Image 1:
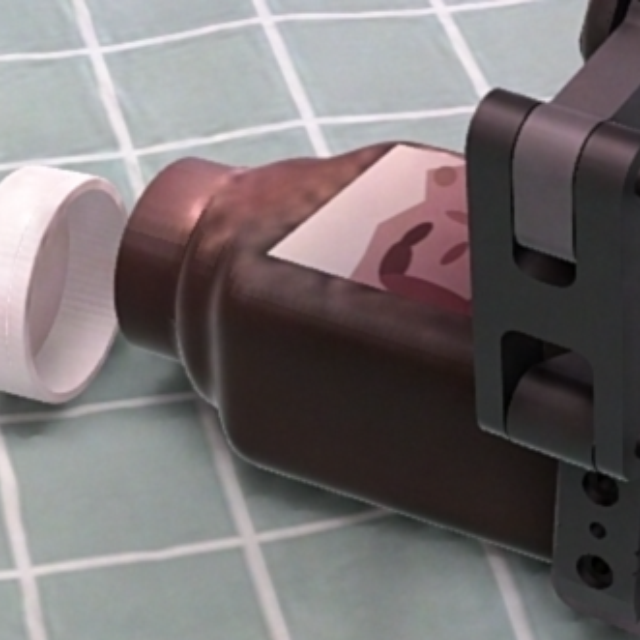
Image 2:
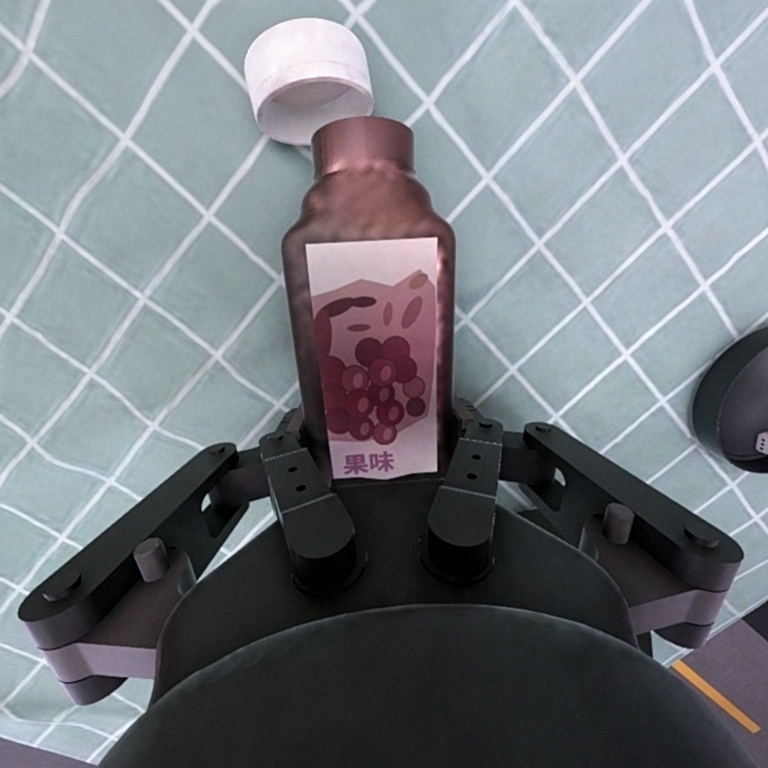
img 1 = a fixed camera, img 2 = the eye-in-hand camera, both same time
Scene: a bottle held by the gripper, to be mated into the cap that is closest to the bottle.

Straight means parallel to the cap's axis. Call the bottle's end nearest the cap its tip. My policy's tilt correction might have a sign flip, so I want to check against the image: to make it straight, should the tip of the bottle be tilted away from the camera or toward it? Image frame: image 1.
The tip should be tilted toward the camera.
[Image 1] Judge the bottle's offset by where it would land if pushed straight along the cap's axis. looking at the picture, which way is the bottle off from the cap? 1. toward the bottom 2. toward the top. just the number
2
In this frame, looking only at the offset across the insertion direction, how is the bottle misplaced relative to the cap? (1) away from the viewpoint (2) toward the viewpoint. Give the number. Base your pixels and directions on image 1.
1
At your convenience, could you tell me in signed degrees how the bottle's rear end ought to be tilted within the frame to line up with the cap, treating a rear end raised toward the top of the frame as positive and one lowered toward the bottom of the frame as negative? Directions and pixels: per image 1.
+3.9°
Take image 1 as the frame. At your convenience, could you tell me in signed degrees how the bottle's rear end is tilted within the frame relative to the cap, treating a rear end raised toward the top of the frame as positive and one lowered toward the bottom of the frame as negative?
-3.9°
